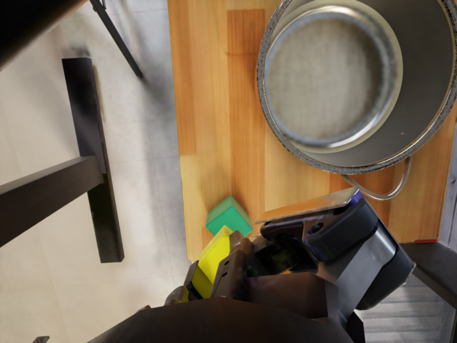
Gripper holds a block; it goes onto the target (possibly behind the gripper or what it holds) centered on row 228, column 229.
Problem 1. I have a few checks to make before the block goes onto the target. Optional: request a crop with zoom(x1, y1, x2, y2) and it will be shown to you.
zoom(160, 190, 280, 310)
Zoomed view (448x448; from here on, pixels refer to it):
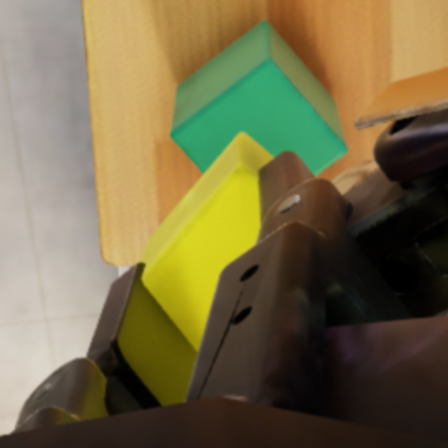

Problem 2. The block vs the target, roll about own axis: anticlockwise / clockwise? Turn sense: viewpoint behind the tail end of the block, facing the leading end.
Anticlockwise

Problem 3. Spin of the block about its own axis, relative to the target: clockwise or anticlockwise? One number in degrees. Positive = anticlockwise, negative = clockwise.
11

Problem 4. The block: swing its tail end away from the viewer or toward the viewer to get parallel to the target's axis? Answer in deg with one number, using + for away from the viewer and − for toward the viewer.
13

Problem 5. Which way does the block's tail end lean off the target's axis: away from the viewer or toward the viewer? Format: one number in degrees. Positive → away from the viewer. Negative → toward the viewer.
-13

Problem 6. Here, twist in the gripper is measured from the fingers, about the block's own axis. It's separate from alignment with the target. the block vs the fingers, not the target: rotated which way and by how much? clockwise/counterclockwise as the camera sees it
counterclockwise, 12°

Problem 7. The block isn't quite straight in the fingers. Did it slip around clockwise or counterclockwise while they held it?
It slipped around counterclockwise, 12 degrees.

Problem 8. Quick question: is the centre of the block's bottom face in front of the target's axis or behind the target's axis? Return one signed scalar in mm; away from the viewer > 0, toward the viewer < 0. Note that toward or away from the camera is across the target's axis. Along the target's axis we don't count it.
4

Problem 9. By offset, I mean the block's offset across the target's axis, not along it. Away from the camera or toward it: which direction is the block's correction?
Toward the camera.
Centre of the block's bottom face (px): (250,233)
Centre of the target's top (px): (259,144)
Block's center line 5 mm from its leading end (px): (250,241)
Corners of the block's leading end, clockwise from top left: (241,128), (355,224), (258,337), (144,242)
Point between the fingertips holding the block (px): (232,253)
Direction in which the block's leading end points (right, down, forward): [0.00, -0.01, 1.00]
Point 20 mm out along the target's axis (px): (262,186)
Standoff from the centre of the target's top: 32 mm
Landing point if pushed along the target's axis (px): (247,160)
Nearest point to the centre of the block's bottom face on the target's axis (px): (263,215)
